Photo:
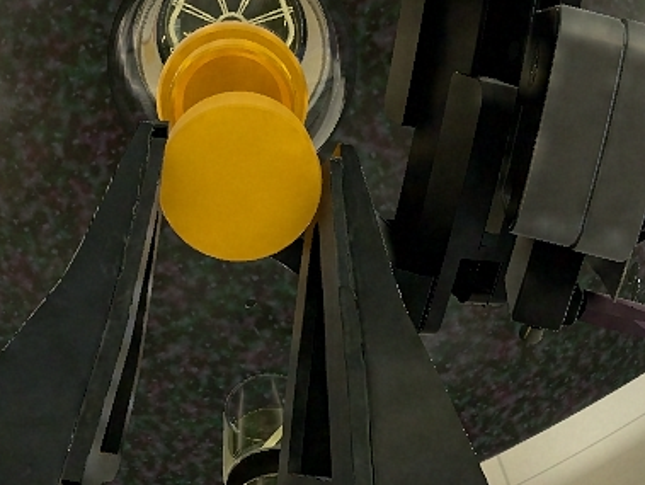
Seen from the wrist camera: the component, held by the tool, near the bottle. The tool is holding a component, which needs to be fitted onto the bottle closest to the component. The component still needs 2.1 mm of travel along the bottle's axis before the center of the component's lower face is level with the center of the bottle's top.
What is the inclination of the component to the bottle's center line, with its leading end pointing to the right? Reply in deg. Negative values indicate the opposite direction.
0
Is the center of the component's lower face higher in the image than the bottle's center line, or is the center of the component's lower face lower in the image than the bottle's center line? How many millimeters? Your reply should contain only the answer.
10.6 mm lower
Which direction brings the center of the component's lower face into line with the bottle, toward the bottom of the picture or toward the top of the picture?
Up
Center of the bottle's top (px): x=232, y=109
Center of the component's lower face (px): x=238, y=167
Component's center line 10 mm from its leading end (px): x=239, y=182
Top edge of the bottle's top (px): x=233, y=43
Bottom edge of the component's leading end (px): x=237, y=238
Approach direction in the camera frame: [0.05, -0.27, 0.96]
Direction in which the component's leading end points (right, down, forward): [0.05, -0.28, 0.96]
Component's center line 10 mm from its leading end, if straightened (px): x=239, y=181
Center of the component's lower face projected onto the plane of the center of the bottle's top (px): x=238, y=164
